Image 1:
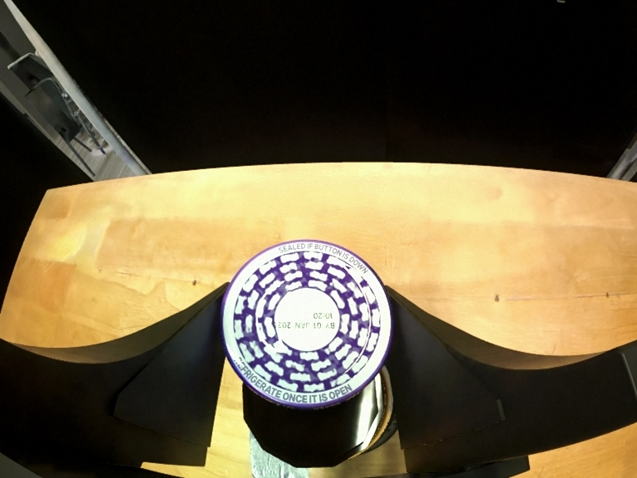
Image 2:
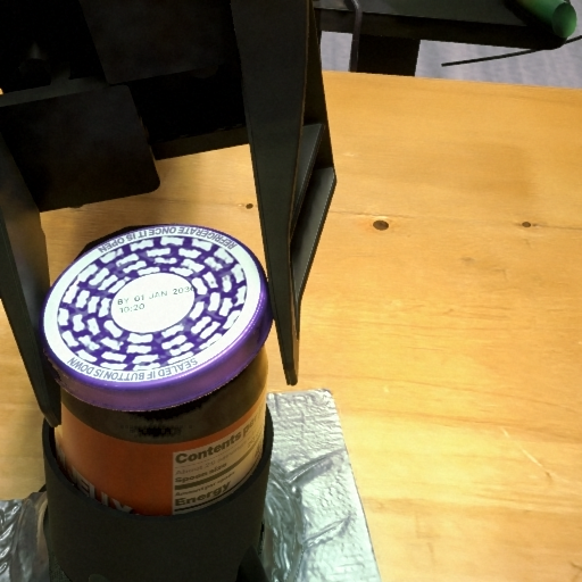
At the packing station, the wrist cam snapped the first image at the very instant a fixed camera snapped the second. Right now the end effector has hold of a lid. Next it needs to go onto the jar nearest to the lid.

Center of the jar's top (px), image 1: (309, 400)
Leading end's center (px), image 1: (306, 323)
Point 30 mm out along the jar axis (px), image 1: (290, 404)
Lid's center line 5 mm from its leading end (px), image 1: (307, 320)
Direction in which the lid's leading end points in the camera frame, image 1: [-0.04, 0.47, 0.88]
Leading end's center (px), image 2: (158, 322)
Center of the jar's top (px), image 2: (160, 282)
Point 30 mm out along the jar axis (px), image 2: (160, 206)
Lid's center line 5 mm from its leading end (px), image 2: (155, 310)
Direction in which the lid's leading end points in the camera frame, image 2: [0.14, 0.72, 0.68]
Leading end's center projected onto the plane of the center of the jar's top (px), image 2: (158, 351)
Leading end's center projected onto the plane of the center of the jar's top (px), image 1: (312, 329)
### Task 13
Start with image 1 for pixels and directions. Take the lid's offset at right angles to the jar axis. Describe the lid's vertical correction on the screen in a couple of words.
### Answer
Move it down
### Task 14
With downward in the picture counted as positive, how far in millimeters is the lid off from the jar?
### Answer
-30 mm
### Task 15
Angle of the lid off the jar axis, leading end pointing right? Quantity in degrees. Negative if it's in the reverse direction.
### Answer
-12.6
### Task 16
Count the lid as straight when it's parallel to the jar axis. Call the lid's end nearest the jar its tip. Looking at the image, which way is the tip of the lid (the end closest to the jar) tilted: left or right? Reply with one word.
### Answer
left
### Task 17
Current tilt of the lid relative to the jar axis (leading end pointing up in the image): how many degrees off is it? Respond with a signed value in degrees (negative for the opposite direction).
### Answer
-0.9
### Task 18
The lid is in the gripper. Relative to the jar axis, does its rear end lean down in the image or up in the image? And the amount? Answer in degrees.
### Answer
0.9° up
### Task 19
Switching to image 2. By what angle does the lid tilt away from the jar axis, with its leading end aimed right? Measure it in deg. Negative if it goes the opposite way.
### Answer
12.5
